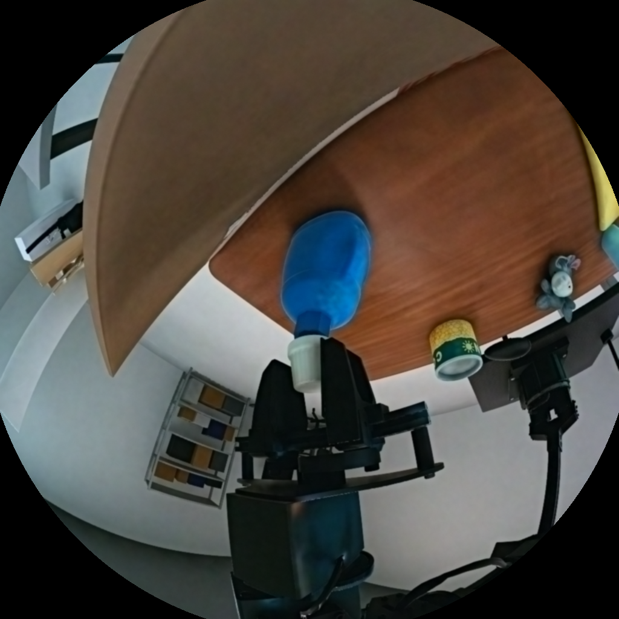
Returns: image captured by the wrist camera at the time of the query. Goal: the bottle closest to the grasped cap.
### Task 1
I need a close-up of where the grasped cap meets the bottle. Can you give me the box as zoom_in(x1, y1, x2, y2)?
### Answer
zoom_in(270, 310, 370, 410)
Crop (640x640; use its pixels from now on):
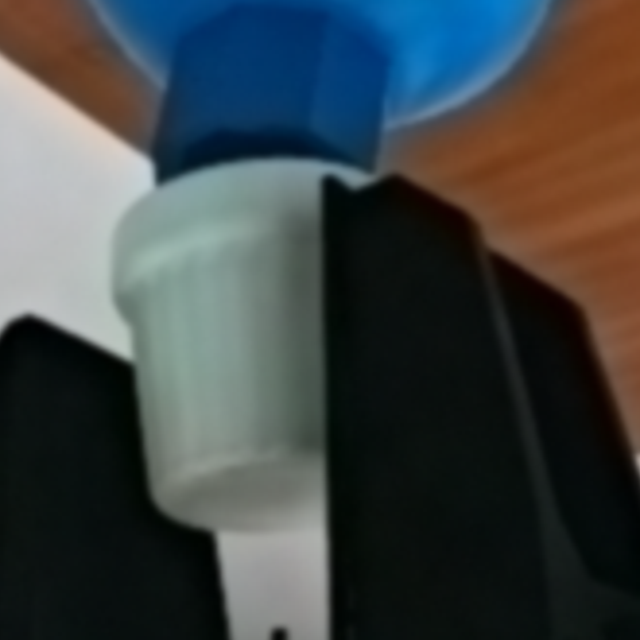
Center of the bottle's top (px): [263, 189]
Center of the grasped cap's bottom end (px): [262, 233]
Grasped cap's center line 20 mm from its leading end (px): [281, 454]
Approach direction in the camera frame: [0.16, -0.74, 0.65]
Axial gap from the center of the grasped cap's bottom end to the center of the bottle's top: 4.3 mm
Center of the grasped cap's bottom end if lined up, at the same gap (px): [255, 231]
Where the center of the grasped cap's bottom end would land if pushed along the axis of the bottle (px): [269, 192]
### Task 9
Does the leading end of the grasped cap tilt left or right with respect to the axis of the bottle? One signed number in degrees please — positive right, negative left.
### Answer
-13
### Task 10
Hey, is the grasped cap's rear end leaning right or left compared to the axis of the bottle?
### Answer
Right
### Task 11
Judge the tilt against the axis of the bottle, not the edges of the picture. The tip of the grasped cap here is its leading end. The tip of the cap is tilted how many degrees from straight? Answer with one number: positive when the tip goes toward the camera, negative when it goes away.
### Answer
+2°
